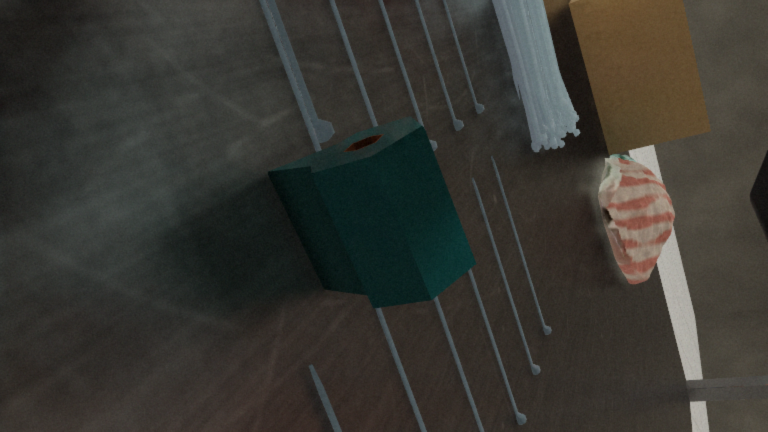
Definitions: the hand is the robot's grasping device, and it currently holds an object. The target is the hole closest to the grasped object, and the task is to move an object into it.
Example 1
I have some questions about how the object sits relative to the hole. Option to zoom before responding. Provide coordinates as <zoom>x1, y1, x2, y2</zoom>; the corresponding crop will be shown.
<zoom>240, 0, 430, 190</zoom>
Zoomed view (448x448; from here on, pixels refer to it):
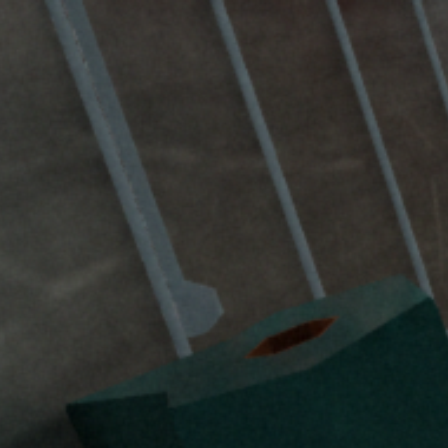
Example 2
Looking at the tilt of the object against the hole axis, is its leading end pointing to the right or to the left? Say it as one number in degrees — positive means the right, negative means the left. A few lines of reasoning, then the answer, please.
Leading end at (206, 331)
30 mm back along its center line: (99, 39)
If it were straight, that would be at (80, 47)
The difference has a component of 20.6 px to the right
At about 10.43 px/mm, that's 20.6 / 10.43 = 2.0 mm
Its rear end leans asin(2.0 / 30) = 4° that way, so its leading end points to the left
Answer: -4
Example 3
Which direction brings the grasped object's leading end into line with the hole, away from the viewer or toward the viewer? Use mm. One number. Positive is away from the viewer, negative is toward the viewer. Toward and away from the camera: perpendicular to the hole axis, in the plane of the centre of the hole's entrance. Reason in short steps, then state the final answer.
Leading end at (206, 331), hole at (291, 337)
Gap along the axis ≈ 3.6 mm
Pushed straight in, it lands at (220, 362)
Its miss has a component of 5.0 px away from the viewer
Scale that way ≈ 2.0 px/mm
Offset = 5.0 / 2.0 = 2.5 mm
Answer: -2.5
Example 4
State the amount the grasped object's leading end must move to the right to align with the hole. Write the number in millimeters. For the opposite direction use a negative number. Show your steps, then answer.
Leading end at (206, 331), hole at (291, 337)
Gap along the axis ≈ 3.6 mm
Pushed straight in, it lands at (220, 362)
Its miss has a component of 75.3 px to the left
Scale that way ≈ 9.69 px/mm
Offset = 75.3 / 9.69 = 7.8 mm
Answer: 7.8
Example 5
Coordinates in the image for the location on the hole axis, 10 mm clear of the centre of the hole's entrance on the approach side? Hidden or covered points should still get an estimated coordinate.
(252, 246)
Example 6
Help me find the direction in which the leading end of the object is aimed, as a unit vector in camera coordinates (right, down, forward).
[0.31, 0.88, 0.36]
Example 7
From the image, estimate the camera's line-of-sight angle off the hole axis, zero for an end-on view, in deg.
78°
